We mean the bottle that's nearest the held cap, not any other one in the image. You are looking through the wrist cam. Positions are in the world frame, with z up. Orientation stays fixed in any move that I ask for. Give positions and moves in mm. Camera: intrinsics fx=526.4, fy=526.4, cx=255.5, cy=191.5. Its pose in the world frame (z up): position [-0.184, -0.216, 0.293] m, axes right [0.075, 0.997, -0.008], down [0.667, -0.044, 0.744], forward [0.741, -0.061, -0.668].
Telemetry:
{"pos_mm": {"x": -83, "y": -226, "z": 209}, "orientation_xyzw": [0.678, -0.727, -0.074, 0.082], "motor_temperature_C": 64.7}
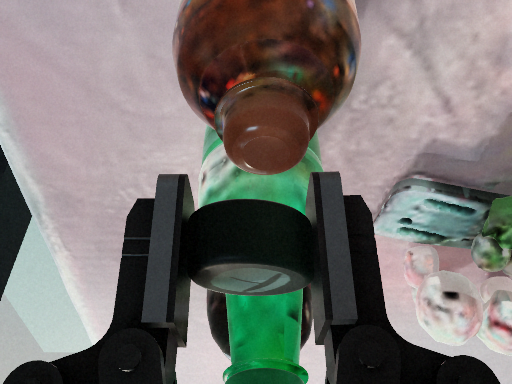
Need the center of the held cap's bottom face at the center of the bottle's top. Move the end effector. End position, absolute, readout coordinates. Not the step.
{"x": -78, "y": -222, "z": 180}
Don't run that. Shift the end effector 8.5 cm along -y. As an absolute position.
{"x": -83, "y": -311, "z": 209}
